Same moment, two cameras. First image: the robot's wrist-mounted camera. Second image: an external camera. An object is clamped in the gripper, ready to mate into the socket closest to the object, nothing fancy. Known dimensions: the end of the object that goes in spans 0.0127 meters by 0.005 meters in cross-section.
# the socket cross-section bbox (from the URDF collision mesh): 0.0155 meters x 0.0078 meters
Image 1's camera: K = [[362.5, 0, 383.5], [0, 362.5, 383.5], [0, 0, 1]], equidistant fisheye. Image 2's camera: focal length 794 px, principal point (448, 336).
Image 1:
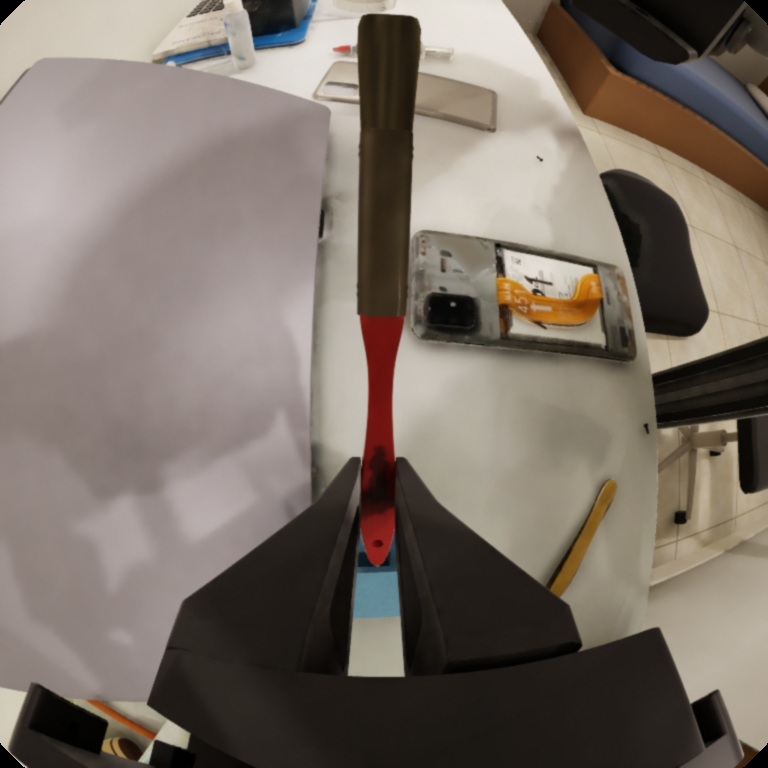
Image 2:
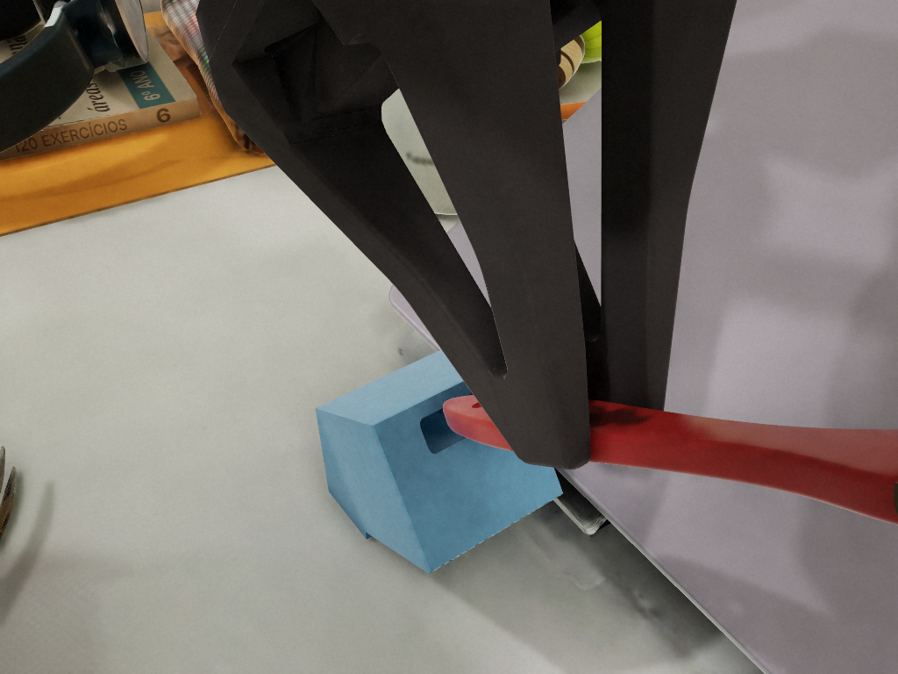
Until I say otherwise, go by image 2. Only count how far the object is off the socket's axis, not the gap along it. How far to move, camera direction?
3 mm away from the camera.
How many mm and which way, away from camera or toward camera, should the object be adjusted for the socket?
3 mm away from the camera.
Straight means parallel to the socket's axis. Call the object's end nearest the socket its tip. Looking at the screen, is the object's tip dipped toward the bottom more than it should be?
Yes
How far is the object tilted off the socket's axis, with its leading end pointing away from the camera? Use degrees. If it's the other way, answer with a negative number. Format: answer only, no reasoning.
-1
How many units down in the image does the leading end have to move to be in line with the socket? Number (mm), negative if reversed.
2
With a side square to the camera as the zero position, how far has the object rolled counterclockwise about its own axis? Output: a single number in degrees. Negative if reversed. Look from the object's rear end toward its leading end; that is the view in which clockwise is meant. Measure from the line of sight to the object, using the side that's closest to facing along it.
30
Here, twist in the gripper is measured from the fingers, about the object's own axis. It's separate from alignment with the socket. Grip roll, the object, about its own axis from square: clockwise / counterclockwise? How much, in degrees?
counterclockwise, 3°
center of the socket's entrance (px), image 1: (372, 559)
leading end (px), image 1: (376, 561)
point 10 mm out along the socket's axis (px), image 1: (373, 543)
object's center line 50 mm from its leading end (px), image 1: (378, 463)
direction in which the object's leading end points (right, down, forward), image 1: [-0.02, 0.90, 0.43]
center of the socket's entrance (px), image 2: (456, 421)
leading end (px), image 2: (450, 411)
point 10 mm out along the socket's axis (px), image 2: (480, 427)
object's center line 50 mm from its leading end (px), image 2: (611, 433)
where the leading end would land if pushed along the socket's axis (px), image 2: (445, 410)
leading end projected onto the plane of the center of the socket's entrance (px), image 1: (376, 565)
